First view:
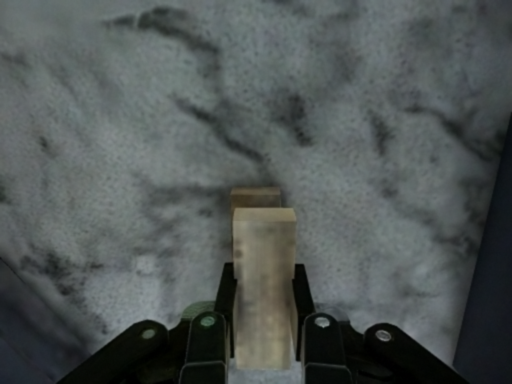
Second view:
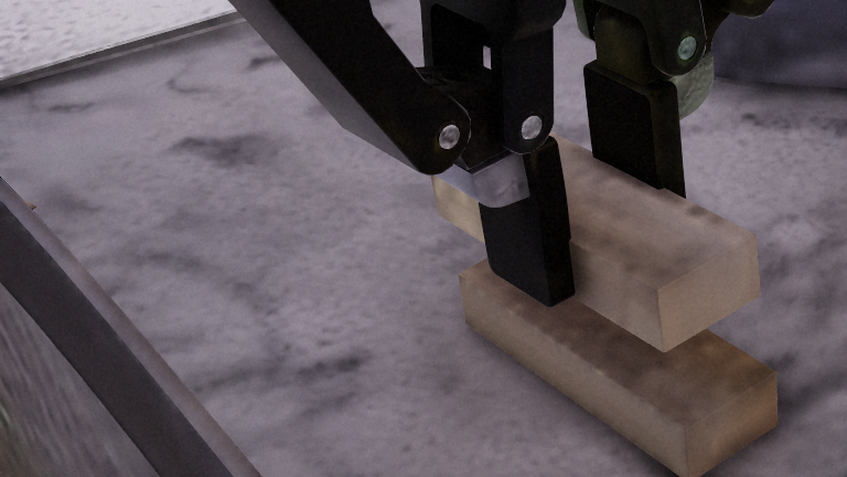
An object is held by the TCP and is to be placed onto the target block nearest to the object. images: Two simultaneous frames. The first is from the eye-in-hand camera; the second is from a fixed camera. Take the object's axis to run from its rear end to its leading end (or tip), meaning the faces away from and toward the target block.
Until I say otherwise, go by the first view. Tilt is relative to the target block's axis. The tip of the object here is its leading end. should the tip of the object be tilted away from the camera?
yes

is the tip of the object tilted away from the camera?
no

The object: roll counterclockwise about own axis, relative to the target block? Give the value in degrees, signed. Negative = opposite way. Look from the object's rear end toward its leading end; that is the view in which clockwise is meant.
-1

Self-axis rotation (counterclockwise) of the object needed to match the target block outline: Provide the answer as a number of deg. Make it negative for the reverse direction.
1

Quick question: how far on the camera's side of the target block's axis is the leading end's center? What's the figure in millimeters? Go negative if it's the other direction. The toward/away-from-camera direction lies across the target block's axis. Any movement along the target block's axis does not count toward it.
1
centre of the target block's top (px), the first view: (256, 263)
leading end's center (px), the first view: (263, 282)
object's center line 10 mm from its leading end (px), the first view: (263, 295)
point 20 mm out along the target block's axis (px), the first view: (255, 283)
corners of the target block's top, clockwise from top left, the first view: (229, 194), (281, 193), (280, 324), (234, 325)
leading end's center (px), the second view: (589, 253)
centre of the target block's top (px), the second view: (608, 319)
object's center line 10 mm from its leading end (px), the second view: (583, 213)
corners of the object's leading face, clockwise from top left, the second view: (437, 215), (527, 169), (762, 296), (664, 354)
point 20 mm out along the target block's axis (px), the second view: (600, 243)
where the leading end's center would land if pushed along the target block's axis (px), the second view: (597, 327)
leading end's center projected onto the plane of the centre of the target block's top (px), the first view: (263, 262)
